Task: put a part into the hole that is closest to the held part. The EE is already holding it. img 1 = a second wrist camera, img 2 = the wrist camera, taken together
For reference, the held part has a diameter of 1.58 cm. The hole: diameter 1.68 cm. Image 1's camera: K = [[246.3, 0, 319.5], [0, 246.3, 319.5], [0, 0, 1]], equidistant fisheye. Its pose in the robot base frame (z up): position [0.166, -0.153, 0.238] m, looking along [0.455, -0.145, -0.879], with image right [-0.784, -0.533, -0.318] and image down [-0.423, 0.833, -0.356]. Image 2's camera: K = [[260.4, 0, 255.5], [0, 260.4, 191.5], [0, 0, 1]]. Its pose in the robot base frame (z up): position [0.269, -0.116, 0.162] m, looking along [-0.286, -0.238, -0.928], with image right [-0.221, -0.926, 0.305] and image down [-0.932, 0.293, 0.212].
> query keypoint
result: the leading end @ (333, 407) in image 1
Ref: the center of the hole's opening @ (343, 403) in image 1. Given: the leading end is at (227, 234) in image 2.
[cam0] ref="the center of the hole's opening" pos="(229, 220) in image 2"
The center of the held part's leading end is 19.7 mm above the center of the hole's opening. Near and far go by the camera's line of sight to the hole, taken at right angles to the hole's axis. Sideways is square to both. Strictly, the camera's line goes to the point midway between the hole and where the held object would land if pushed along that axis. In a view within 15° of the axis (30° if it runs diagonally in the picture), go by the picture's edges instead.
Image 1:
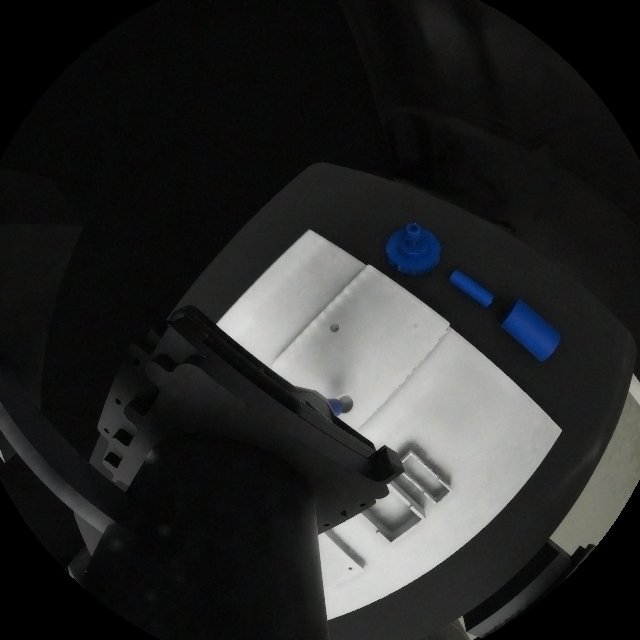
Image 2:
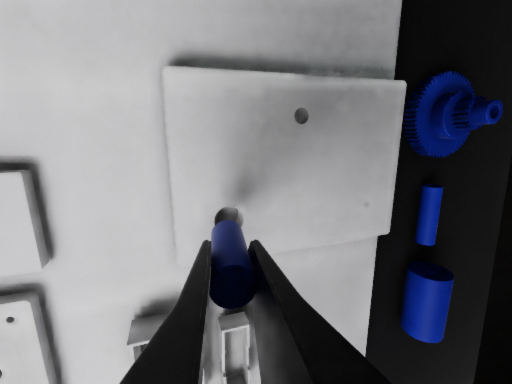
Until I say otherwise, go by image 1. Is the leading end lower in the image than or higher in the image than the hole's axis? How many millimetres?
lower, 4.0 mm
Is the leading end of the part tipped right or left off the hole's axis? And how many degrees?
right, 8°
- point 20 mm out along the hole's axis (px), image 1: (337, 402)
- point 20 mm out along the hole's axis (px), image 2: (237, 232)
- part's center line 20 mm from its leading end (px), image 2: (228, 251)
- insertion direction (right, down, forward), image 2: [-0.31, -0.21, 0.93]
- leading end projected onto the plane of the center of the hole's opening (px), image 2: (220, 222)
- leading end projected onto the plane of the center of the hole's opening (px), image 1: (339, 408)
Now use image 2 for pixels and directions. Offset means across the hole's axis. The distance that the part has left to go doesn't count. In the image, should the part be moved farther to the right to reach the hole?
Yes
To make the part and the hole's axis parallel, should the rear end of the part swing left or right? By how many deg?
right, 7°
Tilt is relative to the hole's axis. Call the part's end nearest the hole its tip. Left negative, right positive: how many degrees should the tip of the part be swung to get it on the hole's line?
-7°
